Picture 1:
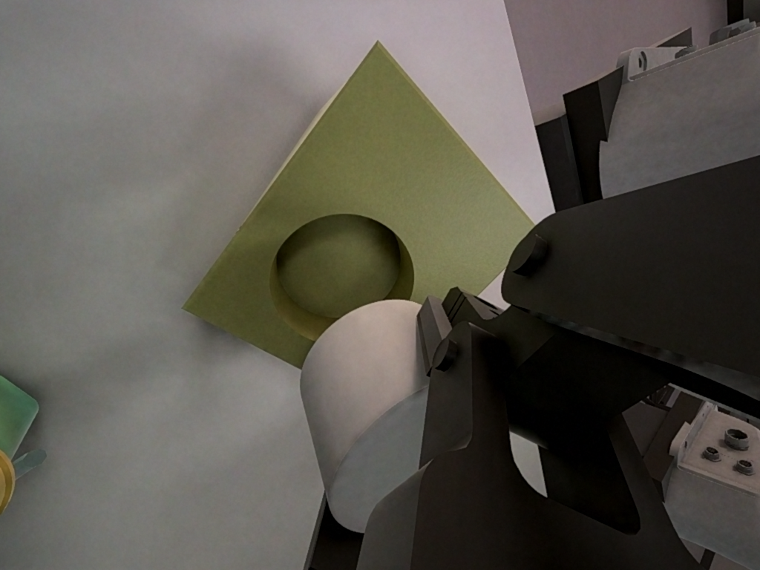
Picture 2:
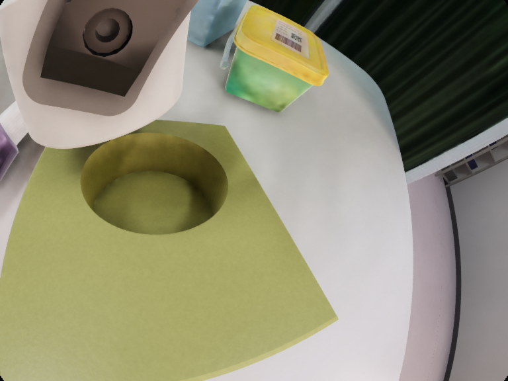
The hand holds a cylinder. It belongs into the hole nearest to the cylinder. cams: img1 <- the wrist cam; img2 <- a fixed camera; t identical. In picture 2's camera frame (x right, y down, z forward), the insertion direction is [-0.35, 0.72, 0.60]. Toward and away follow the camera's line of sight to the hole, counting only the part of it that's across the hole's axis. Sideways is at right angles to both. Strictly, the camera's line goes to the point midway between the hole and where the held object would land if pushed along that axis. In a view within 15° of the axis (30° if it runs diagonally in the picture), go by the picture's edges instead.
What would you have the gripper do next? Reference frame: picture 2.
Swing the cylinder's rear end 10° to the right and 7° further from the camera, pivoting on its leading end. Move the cylinder 20 mm to the right and 11 mm nearer to the camera. Then push it straight in.
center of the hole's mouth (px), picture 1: x=345, y=285
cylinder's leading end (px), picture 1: x=377, y=366
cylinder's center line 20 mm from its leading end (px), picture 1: x=403, y=409
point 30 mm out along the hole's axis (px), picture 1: x=353, y=328
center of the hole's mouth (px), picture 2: x=155, y=170
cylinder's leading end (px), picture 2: x=102, y=95
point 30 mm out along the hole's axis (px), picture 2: x=167, y=88
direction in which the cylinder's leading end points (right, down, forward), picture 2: [-0.24, 0.62, 0.75]
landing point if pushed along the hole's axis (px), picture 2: x=103, y=153
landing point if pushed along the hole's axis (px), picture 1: x=367, y=330
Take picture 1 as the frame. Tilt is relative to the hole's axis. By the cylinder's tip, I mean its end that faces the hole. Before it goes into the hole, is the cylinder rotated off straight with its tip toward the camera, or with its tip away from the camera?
It's rotated with its tip toward the camera.
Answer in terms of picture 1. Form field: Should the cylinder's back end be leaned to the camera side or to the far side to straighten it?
The back end should be leaned 4° to the camera side.
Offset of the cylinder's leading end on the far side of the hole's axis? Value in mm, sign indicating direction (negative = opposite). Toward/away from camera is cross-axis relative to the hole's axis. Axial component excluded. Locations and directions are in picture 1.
23
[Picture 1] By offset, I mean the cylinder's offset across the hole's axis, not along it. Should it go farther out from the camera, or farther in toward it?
Farther in toward the camera, 23 mm.
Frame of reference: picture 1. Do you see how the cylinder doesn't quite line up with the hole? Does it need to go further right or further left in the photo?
It needs to go further left.
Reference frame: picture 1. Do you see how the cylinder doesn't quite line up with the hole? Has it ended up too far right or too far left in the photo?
It's ended up too far right.
